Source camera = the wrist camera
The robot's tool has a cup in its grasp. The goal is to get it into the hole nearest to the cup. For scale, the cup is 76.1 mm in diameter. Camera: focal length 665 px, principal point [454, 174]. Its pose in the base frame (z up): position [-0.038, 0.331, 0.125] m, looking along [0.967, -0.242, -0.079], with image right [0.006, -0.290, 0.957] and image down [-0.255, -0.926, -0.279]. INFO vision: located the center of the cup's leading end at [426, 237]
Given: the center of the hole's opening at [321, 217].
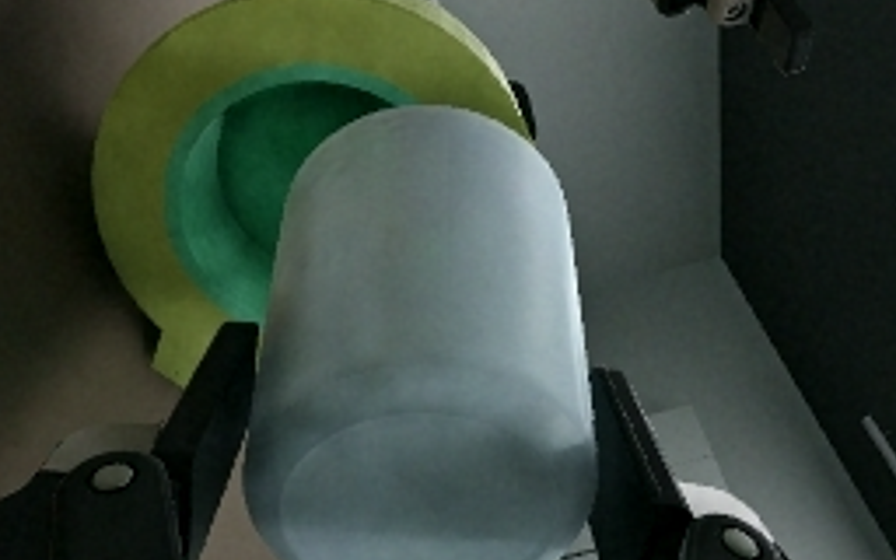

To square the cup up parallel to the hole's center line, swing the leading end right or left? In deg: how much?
Right, 1°

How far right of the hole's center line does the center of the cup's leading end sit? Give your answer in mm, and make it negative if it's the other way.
30

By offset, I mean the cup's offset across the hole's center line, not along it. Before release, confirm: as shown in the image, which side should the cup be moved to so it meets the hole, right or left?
Left

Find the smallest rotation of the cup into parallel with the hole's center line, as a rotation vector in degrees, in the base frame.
[0, 1, -5]

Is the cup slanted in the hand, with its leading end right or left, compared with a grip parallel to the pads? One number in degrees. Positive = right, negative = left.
-1

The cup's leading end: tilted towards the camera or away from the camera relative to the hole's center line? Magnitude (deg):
Towards, 5°

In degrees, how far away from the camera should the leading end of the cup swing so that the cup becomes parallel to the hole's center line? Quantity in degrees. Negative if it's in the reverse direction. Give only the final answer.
5

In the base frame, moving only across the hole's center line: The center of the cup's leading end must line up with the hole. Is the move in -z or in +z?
-z

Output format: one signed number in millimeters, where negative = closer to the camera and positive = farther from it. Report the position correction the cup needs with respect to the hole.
7

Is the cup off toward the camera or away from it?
toward

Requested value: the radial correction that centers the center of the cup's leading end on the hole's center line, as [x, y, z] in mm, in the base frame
[-1.0, 8.0, -29.3]

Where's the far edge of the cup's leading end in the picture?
[400, 346]

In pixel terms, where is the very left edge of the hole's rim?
[180, 191]

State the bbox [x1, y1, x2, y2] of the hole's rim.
[179, 81, 459, 333]

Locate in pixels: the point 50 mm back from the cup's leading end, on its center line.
[423, 368]

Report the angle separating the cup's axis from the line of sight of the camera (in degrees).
32°

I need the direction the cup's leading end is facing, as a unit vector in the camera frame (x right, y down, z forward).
[-0.03, -0.44, 0.90]

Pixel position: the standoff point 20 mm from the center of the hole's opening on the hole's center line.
[309, 250]

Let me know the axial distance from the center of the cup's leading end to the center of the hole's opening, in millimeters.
15 mm

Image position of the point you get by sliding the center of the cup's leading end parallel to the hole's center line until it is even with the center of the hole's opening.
[426, 213]

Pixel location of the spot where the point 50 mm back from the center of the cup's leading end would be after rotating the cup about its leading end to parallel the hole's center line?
[424, 352]
